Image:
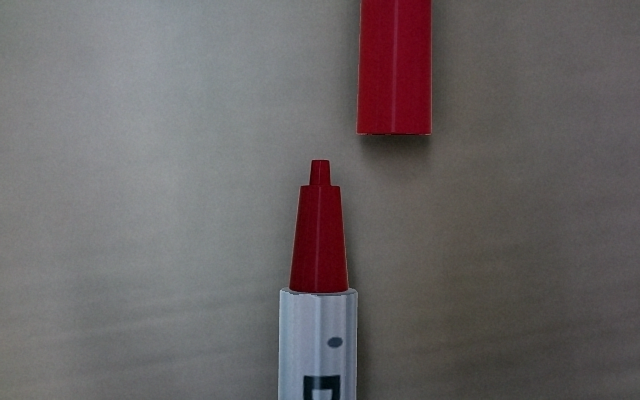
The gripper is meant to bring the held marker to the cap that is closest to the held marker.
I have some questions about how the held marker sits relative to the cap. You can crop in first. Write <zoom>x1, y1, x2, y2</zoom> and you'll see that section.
<zoom>100, 30, 460, 390</zoom>
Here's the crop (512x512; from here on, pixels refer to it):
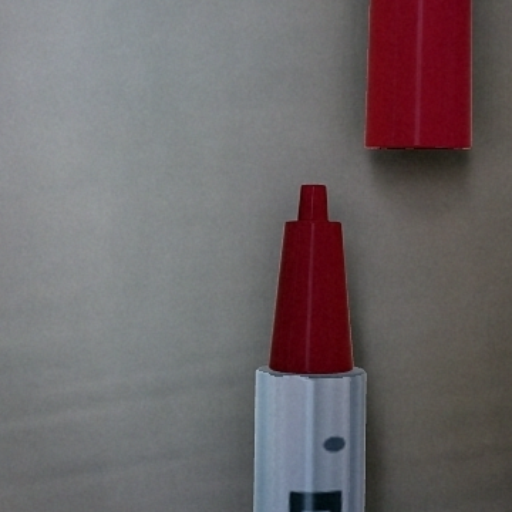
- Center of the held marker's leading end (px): [313, 185]
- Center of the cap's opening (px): [417, 148]
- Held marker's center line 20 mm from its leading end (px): [311, 328]
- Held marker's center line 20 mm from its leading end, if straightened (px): [312, 327]
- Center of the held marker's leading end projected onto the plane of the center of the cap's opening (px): [313, 145]

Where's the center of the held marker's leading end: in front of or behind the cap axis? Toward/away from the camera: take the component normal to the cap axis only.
In front

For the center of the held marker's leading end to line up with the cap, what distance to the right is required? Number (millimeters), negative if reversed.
15.3

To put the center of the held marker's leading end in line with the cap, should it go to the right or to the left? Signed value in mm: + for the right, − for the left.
15.3

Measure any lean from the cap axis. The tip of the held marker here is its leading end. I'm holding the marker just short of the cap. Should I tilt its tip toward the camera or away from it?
Toward the camera.

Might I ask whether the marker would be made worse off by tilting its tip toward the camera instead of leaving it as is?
No

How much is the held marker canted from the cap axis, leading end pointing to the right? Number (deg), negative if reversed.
0
